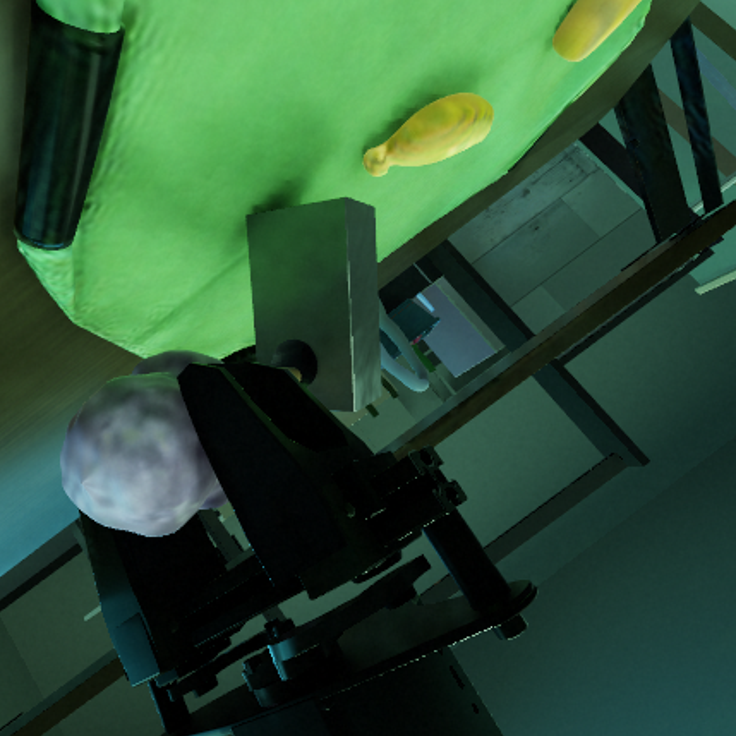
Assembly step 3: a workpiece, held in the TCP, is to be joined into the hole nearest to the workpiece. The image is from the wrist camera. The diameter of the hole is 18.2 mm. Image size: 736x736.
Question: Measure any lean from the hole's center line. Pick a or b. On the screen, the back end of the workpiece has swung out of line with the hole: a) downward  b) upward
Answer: a

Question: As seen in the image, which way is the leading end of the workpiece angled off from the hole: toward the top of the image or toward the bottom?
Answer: top

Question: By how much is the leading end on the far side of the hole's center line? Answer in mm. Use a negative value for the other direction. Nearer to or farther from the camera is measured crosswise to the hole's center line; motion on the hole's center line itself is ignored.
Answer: 0
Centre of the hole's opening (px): (293, 364)
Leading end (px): (295, 374)
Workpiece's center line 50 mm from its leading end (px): (211, 416)
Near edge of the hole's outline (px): (316, 357)
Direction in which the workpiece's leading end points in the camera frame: [0.51, -0.23, 0.83]
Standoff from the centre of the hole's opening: 1 mm
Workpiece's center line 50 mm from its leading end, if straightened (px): (208, 406)
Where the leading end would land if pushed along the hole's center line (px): (297, 374)
